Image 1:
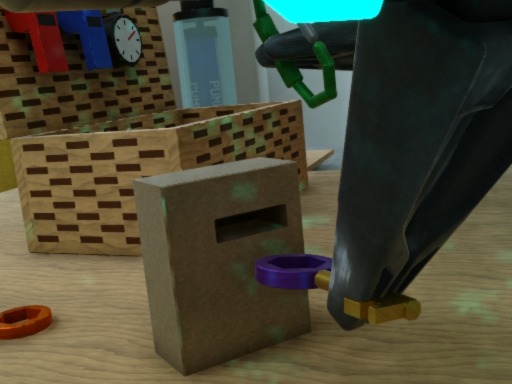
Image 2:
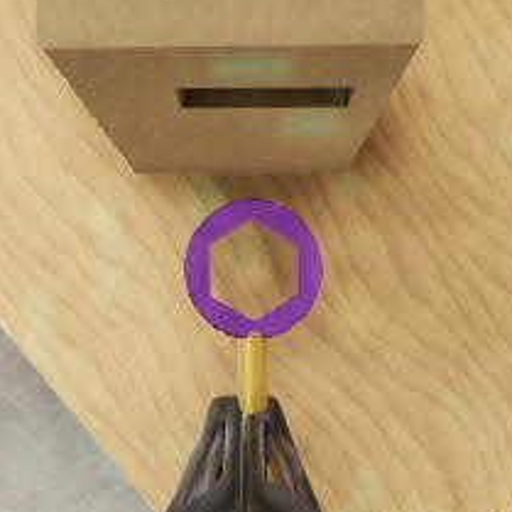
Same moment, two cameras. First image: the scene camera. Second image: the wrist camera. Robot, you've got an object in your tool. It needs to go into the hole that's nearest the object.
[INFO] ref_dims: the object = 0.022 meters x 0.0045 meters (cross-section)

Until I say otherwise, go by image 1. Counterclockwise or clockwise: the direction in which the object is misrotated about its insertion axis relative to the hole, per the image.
clockwise
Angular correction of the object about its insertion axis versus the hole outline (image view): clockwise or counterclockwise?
counterclockwise
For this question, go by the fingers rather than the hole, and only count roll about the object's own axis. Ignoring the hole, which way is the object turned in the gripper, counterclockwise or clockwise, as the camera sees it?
It's turned clockwise in the gripper.
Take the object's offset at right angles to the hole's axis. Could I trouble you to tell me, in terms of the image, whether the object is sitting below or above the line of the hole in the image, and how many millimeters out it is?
Below, 8.8 mm
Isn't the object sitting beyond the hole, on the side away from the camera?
Yes
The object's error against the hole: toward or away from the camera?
Away
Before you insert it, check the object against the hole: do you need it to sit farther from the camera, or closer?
Closer
